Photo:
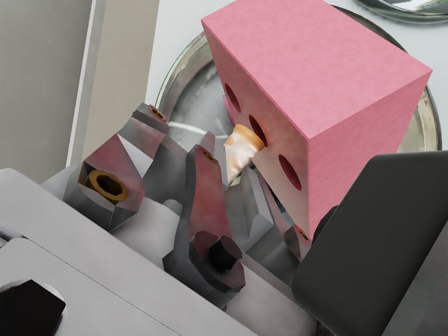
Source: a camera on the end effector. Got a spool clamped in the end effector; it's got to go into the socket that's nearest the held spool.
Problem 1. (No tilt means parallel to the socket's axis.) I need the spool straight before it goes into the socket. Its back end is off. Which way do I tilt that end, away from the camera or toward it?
Away from the camera.
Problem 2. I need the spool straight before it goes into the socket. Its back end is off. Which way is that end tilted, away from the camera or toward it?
Toward the camera.
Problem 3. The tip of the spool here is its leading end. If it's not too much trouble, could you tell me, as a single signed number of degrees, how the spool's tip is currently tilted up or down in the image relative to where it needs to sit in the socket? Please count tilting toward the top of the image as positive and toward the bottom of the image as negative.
+21°
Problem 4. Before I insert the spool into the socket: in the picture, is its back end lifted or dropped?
Dropped
